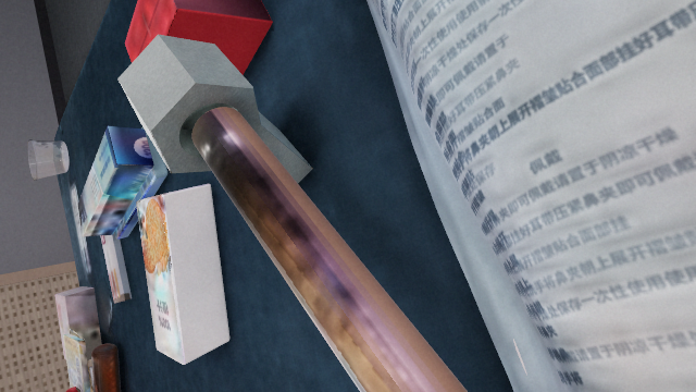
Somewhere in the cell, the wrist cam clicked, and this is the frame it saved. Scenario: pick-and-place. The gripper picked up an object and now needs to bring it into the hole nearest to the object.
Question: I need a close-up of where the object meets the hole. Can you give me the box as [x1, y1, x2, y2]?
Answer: [100, 60, 350, 310]
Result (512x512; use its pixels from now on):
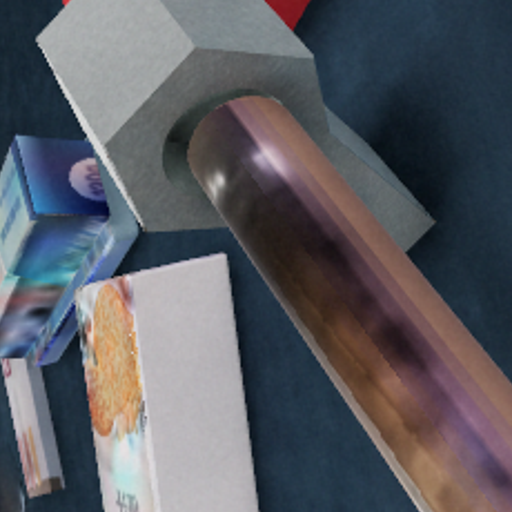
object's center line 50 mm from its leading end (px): (356, 296)
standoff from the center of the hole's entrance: 0.4 mm
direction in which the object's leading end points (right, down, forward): [-0.58, -0.65, 0.50]
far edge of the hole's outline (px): (258, 184)
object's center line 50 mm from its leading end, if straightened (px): (358, 297)
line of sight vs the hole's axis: 43°
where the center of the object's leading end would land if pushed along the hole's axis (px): (239, 140)
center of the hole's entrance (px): (229, 146)
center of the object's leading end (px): (240, 141)
